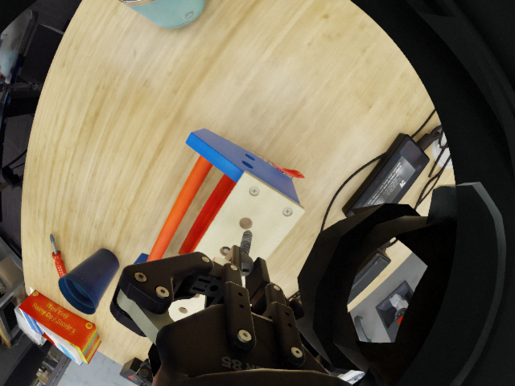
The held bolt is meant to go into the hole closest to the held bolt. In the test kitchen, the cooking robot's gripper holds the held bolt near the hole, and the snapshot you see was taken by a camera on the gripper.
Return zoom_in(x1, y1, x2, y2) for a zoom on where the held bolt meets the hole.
zoom_in(190, 190, 290, 290)
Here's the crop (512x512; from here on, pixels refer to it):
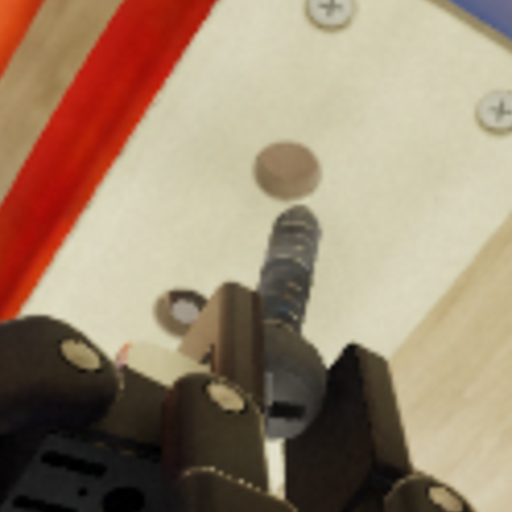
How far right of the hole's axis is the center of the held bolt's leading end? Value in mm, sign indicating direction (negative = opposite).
4
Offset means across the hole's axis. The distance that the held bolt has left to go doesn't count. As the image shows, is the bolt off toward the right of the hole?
Yes
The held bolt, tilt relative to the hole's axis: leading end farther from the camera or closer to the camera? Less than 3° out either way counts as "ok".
closer
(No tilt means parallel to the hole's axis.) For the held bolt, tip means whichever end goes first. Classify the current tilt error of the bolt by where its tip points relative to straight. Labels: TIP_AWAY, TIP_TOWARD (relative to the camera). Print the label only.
TIP_TOWARD
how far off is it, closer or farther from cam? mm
farther, 4 mm
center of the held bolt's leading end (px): (300, 216)
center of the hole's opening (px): (287, 172)
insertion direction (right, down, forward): [0.04, -0.34, 0.94]
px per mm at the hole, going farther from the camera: 4.6
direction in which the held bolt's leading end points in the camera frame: [0.10, -0.44, 0.89]
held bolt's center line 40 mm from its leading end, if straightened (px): (281, 340)
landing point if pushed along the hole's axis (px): (303, 191)
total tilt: 7°
